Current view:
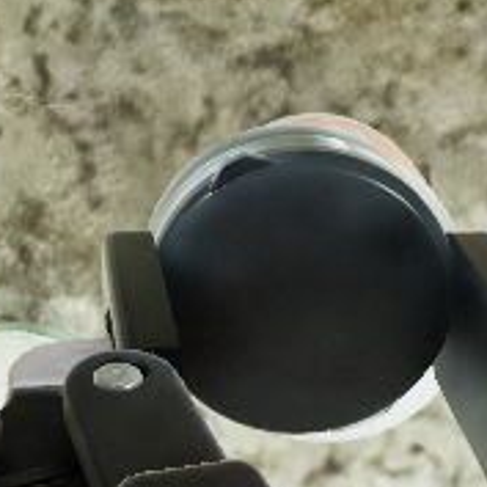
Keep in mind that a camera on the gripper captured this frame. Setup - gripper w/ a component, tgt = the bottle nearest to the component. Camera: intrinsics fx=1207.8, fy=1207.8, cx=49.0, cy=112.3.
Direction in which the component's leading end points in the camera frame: [0.03, -0.27, 0.96]
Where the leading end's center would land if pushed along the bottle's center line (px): (287, 246)
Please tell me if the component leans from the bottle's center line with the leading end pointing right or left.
Left
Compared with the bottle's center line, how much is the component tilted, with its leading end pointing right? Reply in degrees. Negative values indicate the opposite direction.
-10.2
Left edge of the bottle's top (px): (209, 323)
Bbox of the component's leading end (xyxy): [142, 122, 431, 389]
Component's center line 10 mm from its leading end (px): (298, 289)
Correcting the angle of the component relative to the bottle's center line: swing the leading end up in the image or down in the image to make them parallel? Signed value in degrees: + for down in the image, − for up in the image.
11.7
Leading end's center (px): (286, 260)
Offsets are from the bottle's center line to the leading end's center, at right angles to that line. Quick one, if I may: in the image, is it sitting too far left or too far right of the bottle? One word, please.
left
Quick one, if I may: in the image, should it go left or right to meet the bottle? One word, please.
right
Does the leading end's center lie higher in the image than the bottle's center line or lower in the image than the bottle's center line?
Higher
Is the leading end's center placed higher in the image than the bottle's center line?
Yes
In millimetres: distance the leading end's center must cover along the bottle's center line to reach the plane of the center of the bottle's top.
Can't tell exactly from nearly end-on: roughly 0 to 17 mm. A look from the side would settle it.
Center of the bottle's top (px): (317, 328)
